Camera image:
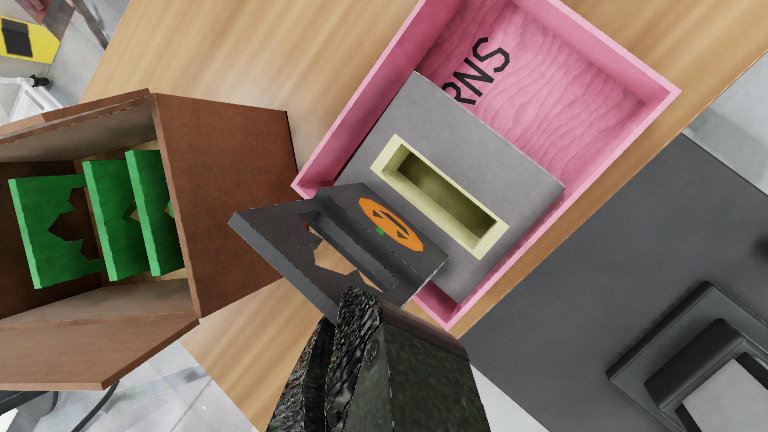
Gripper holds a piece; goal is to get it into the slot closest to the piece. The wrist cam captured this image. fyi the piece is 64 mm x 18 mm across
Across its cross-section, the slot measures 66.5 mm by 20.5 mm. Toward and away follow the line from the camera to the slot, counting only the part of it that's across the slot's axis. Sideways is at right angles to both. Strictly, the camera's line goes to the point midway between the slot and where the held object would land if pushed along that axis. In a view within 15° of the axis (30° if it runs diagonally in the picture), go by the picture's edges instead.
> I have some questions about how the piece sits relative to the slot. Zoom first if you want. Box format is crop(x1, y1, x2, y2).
crop(280, 90, 570, 380)
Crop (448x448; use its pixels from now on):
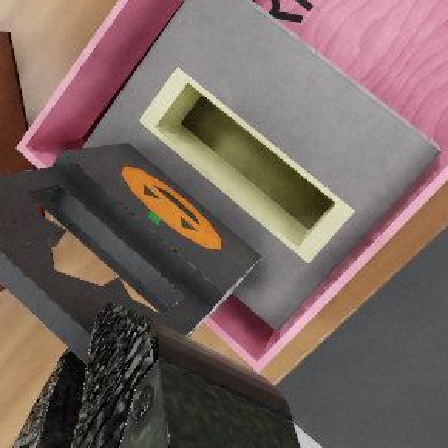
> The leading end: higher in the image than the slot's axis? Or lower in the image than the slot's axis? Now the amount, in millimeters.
6 mm lower
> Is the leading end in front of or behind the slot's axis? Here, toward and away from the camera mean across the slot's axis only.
Behind
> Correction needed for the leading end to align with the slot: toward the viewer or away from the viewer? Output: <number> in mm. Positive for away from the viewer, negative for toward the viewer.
-29
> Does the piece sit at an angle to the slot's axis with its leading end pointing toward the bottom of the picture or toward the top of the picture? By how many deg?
1° down
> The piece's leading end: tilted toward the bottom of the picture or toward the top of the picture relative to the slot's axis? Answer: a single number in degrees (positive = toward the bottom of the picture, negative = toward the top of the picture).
1
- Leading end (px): (178, 216)
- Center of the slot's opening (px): (242, 164)
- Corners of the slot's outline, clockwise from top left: (187, 82), (336, 203), (297, 247), (154, 127)
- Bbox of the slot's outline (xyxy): [154, 82, 336, 247]
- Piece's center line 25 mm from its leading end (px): (155, 227)
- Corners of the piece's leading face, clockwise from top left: (127, 141), (262, 256), (231, 293), (100, 179)
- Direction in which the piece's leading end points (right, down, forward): [0.34, -0.12, 0.93]
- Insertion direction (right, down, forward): [0.33, -0.14, 0.93]
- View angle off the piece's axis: 20°
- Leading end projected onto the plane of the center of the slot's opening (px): (180, 215)
